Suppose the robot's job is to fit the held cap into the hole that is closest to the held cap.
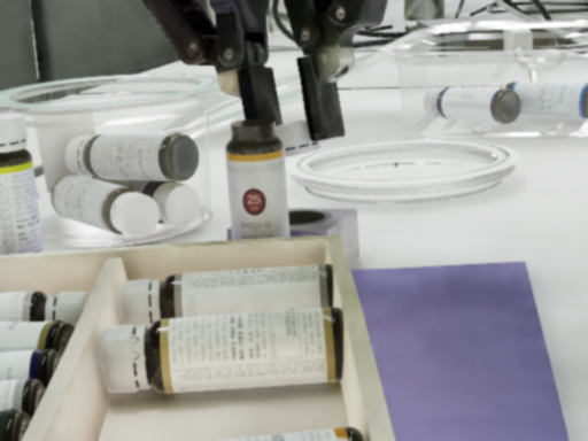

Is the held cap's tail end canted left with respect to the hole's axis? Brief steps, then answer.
Leading end at [297, 153]
10 mm back along its center line: [293, 131]
If it were straight, that would be at [296, 130]
The difference has a component of 3.3 px left
At about 2.28 px/mm, that's 3.3 / 2.28 = 1.4 mm
Its tail end leans asin(1.4 / 10) = 8° that way, so its leading end points right
=> yes
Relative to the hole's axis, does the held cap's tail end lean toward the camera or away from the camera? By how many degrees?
7° away
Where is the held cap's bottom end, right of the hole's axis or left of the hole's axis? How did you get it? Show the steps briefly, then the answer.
Leading end at [297, 153], hole at [296, 217]
Gap along the axis ≈ 28.6 mm
Pushed straight in, it lands at [301, 216]
Its miss has a component of 5.0 px right
Scale that way ≈ 2.25 px/mm
Offset = 5.0 / 2.25 = 2.2 mm
=> right
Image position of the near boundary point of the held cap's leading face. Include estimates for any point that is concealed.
[297, 155]
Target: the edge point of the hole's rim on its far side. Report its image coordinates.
[296, 211]
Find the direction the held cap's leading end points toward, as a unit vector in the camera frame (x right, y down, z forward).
[0.21, 0.97, 0.11]
